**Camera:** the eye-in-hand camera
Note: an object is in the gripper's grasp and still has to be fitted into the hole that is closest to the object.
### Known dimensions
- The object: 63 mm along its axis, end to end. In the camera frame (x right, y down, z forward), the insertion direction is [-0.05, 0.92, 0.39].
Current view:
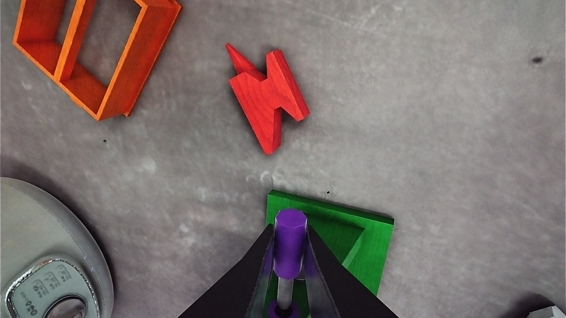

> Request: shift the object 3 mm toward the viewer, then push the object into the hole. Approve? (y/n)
No. Swing the object's rear end 6.1° away from the viewer, pivoting on its leading end. Then make that move, and slide it straight in.
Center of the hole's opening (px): (283, 310)
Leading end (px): (283, 305)
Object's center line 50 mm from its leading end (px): (289, 238)
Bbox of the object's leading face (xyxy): [278, 300, 289, 310]
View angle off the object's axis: 37.7°
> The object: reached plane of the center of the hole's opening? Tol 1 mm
Yes
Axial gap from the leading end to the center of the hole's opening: 1 mm
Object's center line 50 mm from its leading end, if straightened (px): (289, 231)
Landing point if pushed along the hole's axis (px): (283, 306)
